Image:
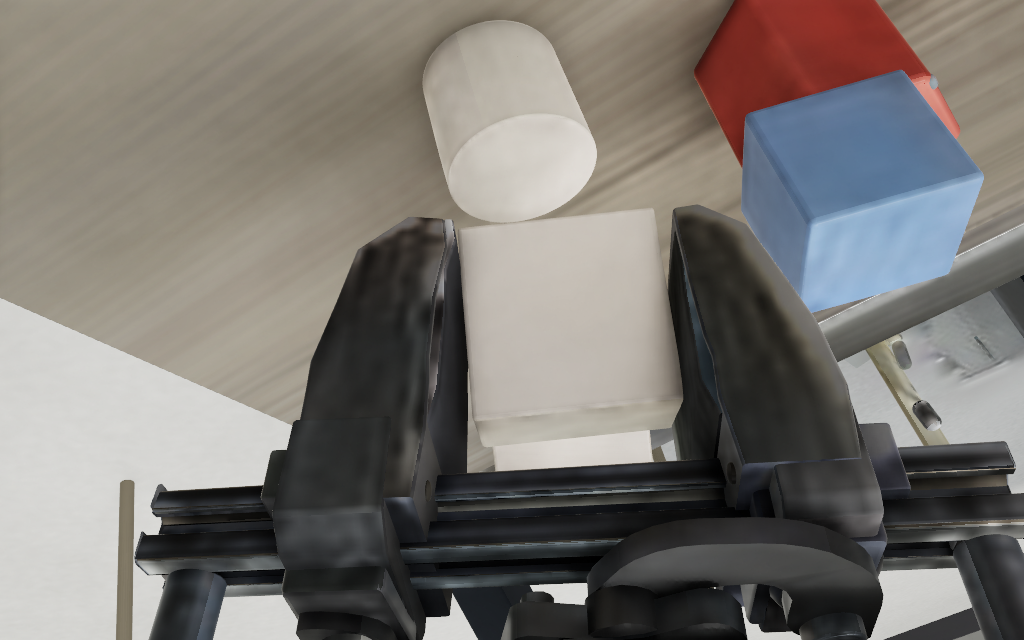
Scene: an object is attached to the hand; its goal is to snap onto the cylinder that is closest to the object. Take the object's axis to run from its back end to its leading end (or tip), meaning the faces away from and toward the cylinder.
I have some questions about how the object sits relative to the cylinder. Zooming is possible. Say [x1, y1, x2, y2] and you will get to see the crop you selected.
[290, 20, 830, 560]
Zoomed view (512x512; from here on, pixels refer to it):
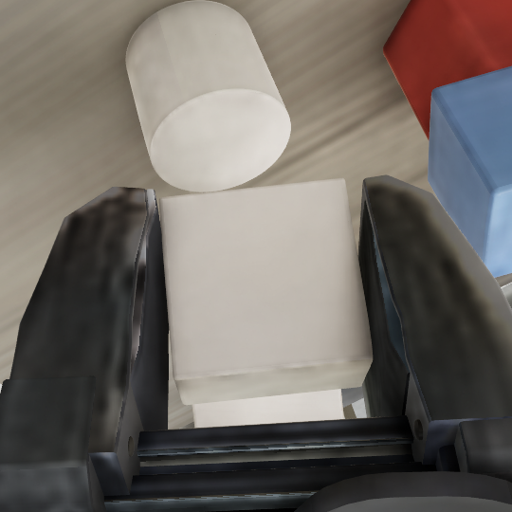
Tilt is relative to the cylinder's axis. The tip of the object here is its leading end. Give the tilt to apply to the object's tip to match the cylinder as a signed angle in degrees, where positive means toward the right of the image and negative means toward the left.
-11°
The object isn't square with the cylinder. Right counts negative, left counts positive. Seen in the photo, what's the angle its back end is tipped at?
11°
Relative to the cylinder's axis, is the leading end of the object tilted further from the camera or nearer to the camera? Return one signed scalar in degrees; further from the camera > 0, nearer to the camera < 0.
-13
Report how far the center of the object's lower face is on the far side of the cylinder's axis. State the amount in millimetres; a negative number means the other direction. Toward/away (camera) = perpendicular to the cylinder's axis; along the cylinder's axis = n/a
0.2
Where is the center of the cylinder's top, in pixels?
(221, 144)
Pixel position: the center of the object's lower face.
(252, 265)
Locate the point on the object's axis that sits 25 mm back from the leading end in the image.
(268, 395)
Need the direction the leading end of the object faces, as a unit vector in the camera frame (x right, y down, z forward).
[-0.09, -0.92, 0.37]
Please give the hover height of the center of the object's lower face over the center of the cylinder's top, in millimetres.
31.4 mm
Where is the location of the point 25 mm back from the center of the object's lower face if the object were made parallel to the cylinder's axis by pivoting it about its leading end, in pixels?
(290, 378)
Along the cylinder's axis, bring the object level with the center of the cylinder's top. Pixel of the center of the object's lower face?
(213, 148)
